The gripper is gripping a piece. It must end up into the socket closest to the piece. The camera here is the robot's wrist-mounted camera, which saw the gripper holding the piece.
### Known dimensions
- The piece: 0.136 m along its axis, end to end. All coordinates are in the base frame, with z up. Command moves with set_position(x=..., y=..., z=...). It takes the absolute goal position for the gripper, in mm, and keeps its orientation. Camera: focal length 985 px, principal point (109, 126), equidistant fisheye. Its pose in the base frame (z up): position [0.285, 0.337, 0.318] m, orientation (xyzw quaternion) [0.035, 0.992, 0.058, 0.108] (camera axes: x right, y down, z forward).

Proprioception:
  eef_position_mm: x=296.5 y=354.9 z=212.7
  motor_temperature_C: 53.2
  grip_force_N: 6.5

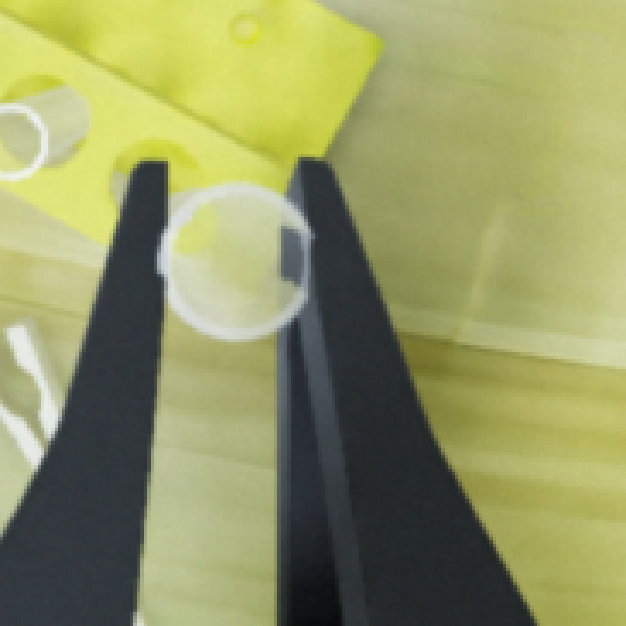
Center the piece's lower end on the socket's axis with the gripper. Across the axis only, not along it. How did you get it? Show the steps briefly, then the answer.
Now at x=296.5 y=354.9 z=212.7
Move by x=7.6 y=-6.9 z=0.0
x: 296.5 + 7.6 = 304.1
y: 354.9 - 6.9 = 348.0
z: 212.7 + 0.0 = 212.7
Answer: set_position(x=304.1, y=348.0, z=212.7)

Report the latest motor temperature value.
53.2 C

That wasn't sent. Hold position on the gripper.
set_position(x=296.5, y=354.9, z=212.7)
